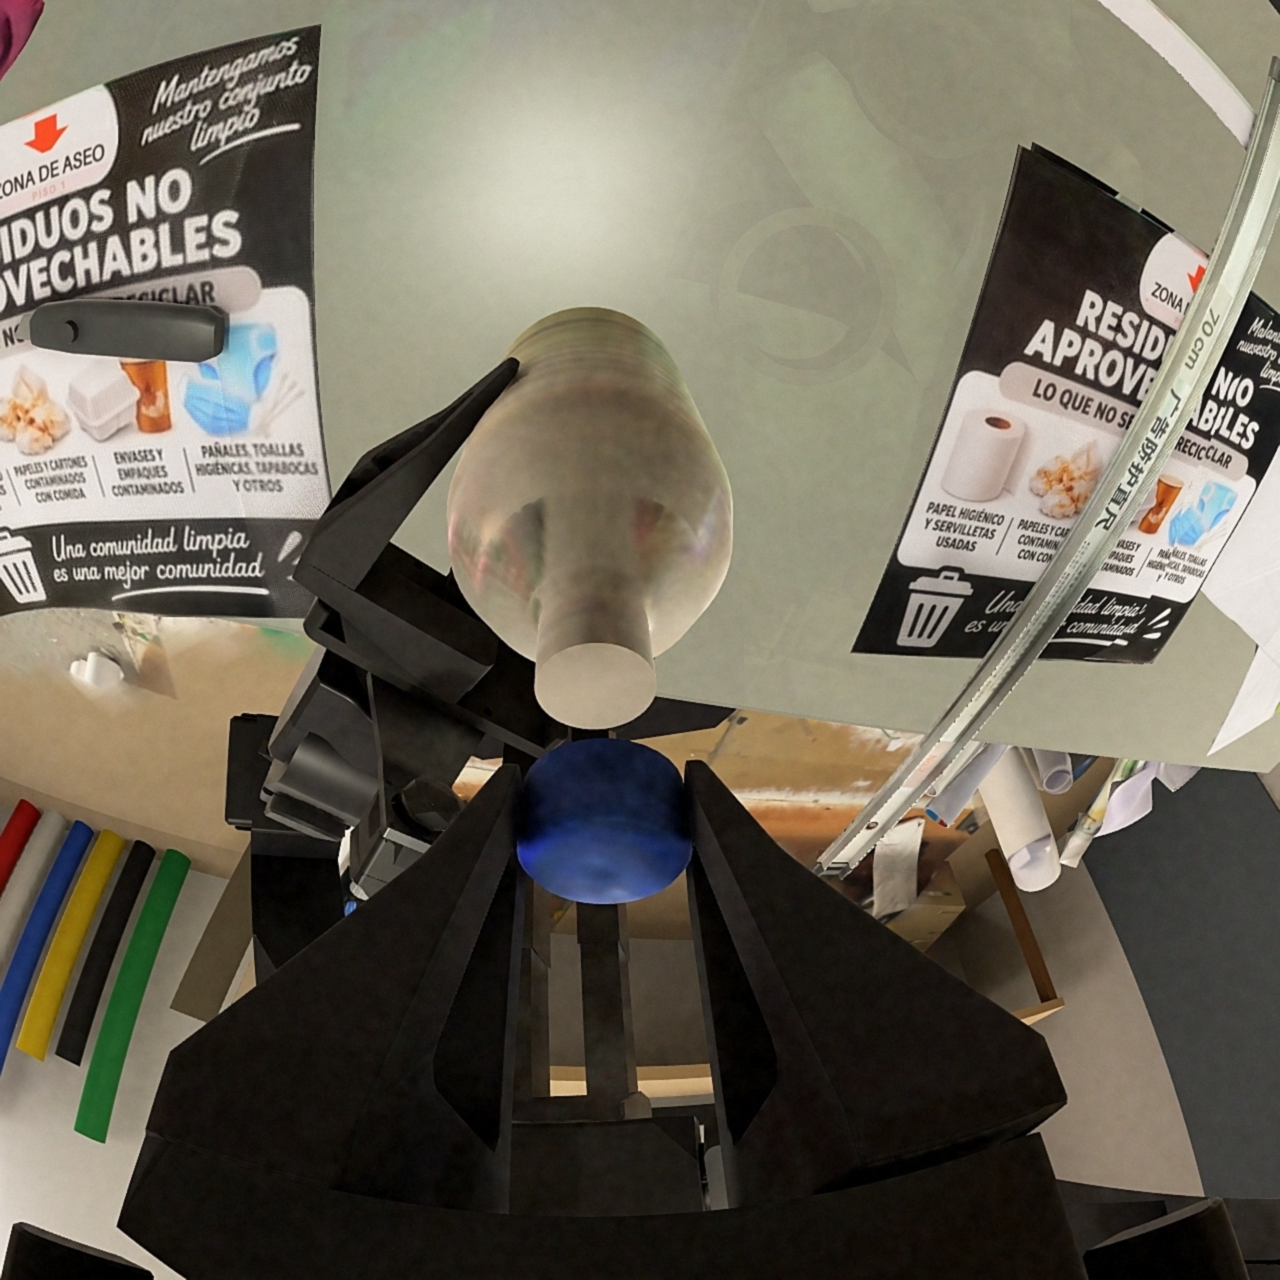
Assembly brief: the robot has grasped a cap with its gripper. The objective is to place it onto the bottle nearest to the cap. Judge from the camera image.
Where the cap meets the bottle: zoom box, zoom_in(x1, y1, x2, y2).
zoom_in(440, 560, 840, 960)
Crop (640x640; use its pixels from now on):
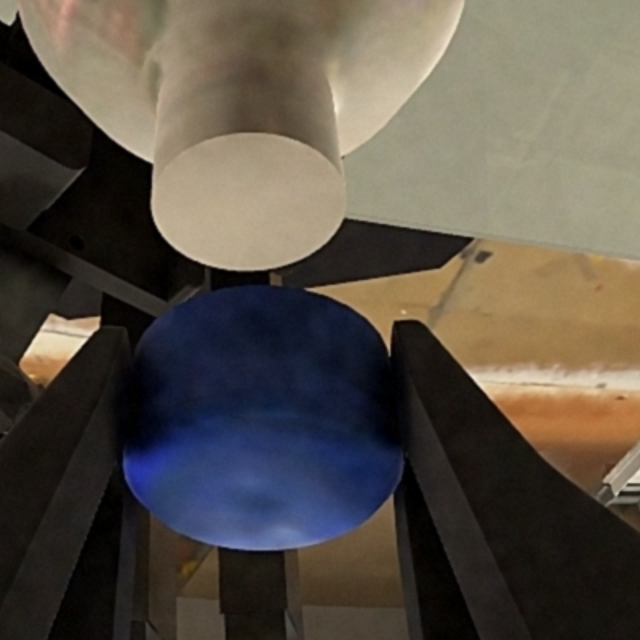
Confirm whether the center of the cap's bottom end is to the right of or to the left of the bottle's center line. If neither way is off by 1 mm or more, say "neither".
neither
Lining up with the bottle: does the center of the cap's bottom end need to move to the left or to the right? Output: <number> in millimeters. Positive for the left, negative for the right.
+0.6
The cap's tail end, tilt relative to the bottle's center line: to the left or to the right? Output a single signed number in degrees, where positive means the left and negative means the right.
+1
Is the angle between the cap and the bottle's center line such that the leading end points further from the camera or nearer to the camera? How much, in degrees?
Further, 5°
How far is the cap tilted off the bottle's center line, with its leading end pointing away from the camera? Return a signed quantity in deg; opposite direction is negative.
+5
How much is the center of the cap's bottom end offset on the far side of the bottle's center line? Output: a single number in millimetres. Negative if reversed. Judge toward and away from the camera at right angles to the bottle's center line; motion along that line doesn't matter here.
+3.0
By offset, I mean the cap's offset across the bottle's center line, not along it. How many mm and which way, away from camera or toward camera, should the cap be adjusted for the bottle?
3.0 mm toward the camera.
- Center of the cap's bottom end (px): (261, 374)
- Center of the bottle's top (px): (249, 206)
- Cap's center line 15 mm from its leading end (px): (263, 488)
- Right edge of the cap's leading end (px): (390, 370)
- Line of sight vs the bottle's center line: 45°
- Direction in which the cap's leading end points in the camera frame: [-0.05, -0.59, 0.81]
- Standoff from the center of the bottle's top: 23.1 mm
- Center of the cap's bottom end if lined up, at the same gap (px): (255, 359)
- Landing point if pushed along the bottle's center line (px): (254, 223)
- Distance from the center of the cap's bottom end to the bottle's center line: 3.0 mm
